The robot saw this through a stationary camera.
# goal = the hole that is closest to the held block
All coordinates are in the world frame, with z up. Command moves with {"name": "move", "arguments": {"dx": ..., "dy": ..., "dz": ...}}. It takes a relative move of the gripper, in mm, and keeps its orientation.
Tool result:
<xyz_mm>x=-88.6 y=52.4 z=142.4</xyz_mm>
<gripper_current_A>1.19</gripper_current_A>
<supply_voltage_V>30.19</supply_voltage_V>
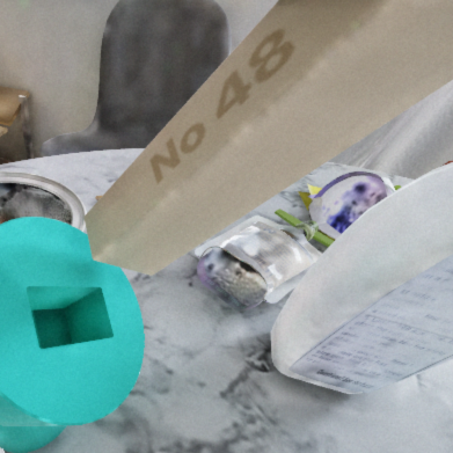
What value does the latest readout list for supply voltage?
30.19 V

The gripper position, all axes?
x=-88.6 y=52.4 z=142.4

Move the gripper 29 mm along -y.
{"name": "move", "arguments": {"dx": 0.0, "dy": -29.0, "dz": 0.0}}
